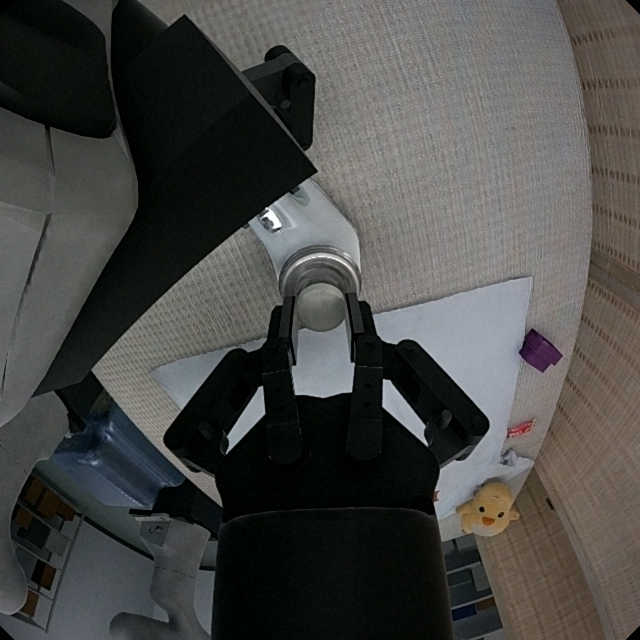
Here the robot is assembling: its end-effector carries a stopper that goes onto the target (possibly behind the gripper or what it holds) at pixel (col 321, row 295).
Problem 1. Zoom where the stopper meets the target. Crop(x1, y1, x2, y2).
crop(270, 230, 370, 330)
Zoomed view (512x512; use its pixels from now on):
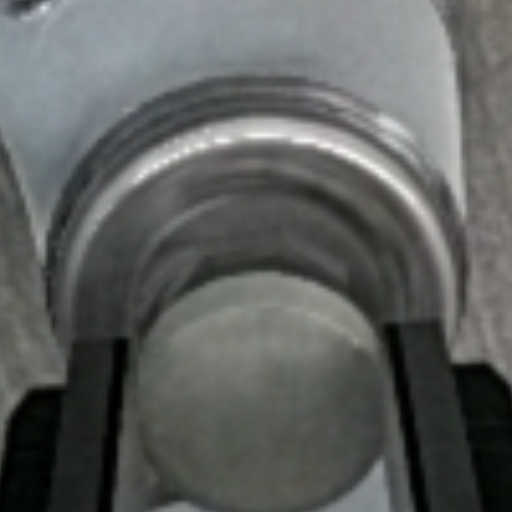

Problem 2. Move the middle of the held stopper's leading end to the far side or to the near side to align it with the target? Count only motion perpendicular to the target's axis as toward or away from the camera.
Near side

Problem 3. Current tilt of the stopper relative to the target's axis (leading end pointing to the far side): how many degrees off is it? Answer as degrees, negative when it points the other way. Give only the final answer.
-4

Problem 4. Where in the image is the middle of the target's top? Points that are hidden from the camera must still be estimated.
(261, 334)

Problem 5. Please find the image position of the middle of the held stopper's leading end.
(261, 383)

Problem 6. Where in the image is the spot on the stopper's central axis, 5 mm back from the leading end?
(261, 406)

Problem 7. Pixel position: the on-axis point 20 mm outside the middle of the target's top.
(267, 413)

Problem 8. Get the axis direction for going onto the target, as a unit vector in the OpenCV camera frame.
[-0.03, -0.51, 0.86]

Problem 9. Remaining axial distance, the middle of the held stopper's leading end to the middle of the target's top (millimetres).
5.5 mm

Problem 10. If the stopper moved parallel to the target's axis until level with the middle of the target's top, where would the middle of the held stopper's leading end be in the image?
(260, 363)
